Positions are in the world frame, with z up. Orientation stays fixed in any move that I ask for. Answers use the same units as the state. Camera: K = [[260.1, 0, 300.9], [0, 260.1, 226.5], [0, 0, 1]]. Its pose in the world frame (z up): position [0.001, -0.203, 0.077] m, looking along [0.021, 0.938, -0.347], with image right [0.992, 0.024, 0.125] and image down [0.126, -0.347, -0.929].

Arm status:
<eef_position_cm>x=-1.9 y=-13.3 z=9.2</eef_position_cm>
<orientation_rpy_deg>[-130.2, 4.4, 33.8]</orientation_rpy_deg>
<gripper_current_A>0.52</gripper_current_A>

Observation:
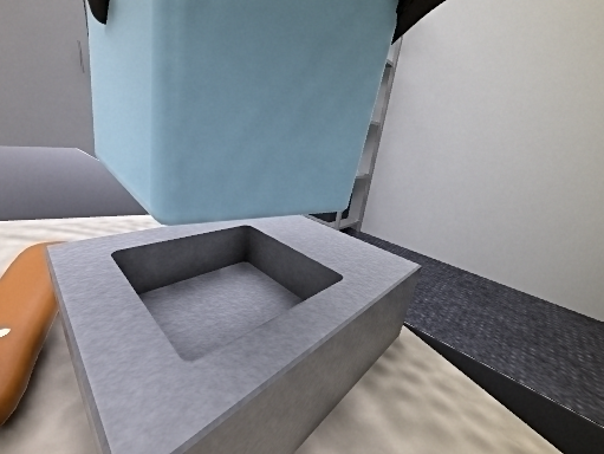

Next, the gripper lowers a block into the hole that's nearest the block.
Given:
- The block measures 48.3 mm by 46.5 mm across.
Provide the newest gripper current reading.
0.52 A
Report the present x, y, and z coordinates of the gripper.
x=-1.9 y=-13.3 z=9.2
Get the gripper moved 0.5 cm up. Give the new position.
x=-1.9 y=-13.3 z=9.7
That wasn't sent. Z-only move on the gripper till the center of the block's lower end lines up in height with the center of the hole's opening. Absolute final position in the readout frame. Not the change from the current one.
x=-1.9 y=-13.3 z=6.8
